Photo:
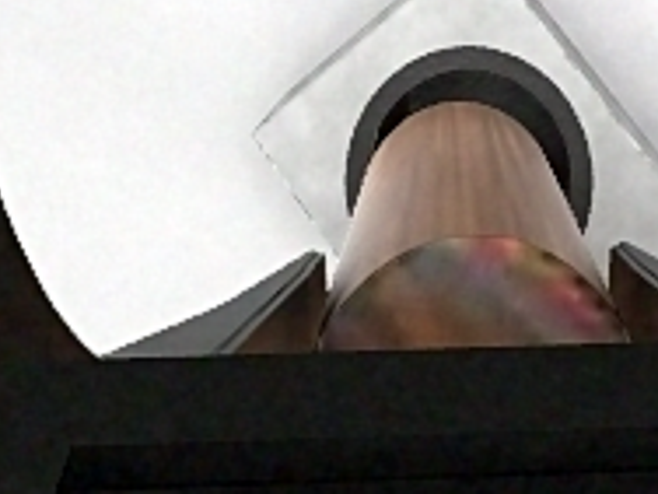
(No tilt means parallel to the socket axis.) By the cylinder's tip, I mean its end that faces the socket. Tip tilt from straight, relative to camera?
6° away from the camera.
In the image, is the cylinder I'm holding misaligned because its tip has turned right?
No
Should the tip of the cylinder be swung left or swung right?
It should be swung right.
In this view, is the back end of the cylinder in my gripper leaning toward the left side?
No
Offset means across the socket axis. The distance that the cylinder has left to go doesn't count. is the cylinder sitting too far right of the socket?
no
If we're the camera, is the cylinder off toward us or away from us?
away from us
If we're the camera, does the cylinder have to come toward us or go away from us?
toward us
